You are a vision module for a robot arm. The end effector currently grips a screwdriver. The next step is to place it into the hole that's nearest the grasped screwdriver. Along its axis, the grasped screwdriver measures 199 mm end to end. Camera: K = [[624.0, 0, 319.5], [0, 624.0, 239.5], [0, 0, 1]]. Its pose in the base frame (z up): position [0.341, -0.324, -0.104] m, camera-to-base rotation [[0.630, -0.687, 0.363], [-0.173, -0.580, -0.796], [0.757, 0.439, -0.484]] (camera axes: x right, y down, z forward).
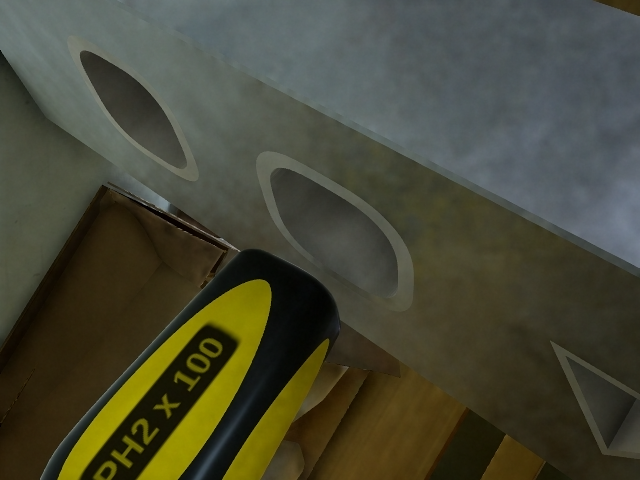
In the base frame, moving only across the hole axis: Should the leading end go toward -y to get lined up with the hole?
No
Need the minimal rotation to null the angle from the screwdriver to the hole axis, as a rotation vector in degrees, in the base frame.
[0, -6, -1]
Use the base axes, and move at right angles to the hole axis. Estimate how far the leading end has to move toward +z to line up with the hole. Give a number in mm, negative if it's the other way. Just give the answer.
6
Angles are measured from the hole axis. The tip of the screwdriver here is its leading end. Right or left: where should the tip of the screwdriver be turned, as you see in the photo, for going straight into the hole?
right
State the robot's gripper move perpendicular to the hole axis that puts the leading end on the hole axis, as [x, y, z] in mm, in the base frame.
[0.0, 11.4, 5.7]
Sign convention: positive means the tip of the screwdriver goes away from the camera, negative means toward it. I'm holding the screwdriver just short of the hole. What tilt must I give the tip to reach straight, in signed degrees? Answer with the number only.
-3
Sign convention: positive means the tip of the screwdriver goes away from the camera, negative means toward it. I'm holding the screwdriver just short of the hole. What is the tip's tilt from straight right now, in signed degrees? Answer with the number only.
3
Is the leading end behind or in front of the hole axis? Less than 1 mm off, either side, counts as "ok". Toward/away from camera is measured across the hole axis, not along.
Behind
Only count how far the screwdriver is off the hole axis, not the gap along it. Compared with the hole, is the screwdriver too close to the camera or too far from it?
Too far
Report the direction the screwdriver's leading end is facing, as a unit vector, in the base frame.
[0.99, 0.01, -0.11]
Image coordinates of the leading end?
(298, 281)
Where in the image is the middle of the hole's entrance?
(333, 235)
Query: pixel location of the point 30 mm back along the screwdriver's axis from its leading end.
(198, 418)
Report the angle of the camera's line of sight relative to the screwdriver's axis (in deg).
70 degrees
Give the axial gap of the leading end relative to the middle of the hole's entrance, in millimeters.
6 mm
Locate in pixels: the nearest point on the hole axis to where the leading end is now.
(310, 261)
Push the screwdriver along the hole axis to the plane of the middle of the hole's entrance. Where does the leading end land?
(319, 258)
